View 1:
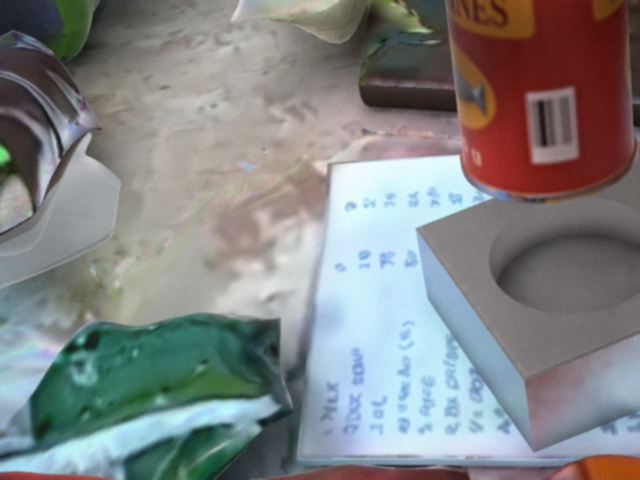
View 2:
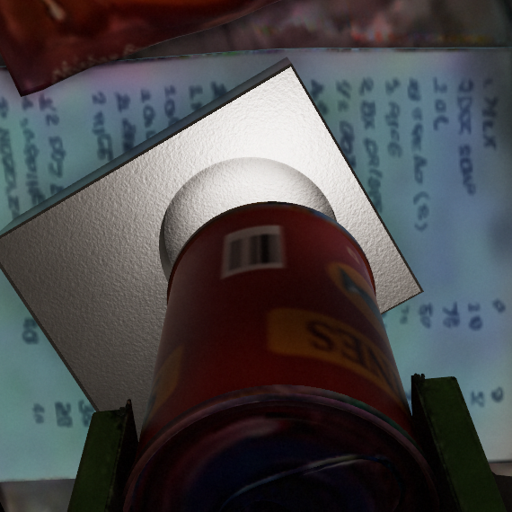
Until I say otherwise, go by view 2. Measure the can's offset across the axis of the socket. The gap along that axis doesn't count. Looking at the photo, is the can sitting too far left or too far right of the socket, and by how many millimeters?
Too far right, 5.7 mm
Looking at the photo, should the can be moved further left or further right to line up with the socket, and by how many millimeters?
Further left, 5.7 mm
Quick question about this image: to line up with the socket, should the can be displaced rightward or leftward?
It should be displaced leftward.
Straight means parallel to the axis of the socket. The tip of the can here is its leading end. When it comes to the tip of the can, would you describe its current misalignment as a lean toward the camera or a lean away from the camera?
Toward
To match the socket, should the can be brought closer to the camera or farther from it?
Closer
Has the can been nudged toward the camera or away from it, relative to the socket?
Away from it
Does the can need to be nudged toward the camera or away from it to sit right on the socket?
Toward it
